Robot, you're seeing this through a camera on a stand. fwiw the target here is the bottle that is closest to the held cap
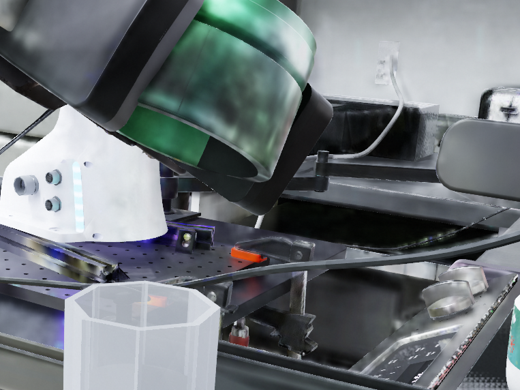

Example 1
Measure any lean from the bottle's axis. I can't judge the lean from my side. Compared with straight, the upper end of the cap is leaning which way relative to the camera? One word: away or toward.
away
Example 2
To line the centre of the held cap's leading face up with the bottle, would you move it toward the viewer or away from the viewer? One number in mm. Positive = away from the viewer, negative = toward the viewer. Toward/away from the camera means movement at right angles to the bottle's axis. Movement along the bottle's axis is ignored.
8.0
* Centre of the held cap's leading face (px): (172,140)
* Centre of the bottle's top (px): (142,303)
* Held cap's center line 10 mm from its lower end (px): (198,77)
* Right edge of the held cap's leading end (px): (270,180)
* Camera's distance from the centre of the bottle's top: 13.8 cm
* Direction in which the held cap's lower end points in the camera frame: [-0.38, 0.93, -0.05]
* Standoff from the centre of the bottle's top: 27.8 mm
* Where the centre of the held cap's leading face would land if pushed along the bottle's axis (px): (163,320)
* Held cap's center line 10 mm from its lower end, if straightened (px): (175,69)
